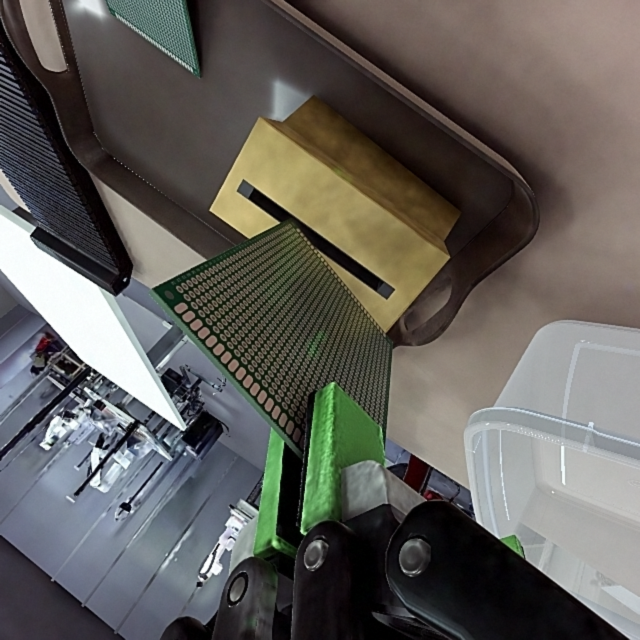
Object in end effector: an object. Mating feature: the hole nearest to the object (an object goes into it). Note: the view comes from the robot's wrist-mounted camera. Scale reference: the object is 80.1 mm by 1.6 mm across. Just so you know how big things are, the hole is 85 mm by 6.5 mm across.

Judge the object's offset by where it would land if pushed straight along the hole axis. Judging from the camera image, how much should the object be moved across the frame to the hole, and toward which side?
17 mm toward the left
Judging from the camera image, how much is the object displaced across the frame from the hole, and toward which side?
17 mm toward the right
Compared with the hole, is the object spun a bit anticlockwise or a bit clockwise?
clockwise
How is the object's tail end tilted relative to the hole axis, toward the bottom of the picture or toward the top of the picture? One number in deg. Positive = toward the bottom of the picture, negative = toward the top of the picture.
-1
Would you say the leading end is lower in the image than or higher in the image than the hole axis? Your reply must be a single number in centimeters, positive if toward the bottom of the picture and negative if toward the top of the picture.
1.6
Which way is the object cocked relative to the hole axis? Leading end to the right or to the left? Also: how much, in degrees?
0 degrees
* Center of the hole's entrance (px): [316, 240]
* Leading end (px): [342, 283]
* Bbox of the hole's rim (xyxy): [248, 188, 384, 291]
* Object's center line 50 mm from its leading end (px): [323, 318]
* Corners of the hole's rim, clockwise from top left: [254, 188], [384, 282], [376, 291], [248, 198]
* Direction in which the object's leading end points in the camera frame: [0.19, -0.35, 0.92]
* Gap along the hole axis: 2.3 cm
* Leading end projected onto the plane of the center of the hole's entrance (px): [348, 271]
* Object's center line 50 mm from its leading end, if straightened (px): [324, 319]
